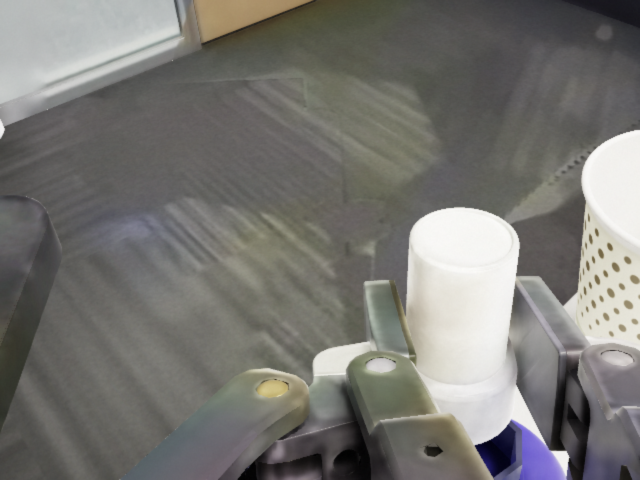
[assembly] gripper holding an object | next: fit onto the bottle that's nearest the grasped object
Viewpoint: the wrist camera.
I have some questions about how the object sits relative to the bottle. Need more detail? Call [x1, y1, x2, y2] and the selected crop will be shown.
[270, 110, 640, 480]
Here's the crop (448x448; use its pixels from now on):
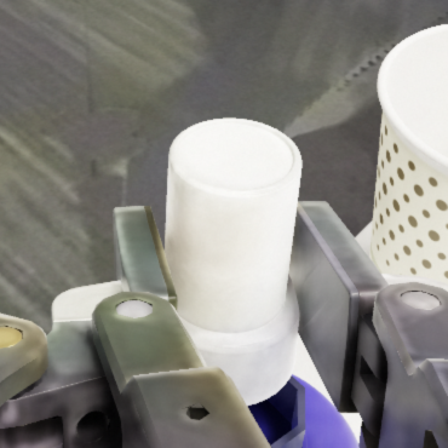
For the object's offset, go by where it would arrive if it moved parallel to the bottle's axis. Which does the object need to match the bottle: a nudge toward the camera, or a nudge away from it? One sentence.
It needs a nudge toward the camera.
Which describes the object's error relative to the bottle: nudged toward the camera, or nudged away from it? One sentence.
It's nudged away from the camera.
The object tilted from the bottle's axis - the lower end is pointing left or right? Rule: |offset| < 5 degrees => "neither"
neither
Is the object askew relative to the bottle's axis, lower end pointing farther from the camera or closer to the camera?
closer
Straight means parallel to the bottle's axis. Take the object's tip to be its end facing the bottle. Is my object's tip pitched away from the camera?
No.
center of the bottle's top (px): (246,401)
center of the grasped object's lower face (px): (218,348)
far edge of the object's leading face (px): (224,296)
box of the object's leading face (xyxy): [143, 295, 295, 409]
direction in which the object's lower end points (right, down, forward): [0.04, 0.80, 0.59]
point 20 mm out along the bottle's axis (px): (253,335)
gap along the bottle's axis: 4.3 mm
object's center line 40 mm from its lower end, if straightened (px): (229,200)
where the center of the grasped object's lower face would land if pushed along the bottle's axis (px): (217,362)
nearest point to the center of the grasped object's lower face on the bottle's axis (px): (247,387)
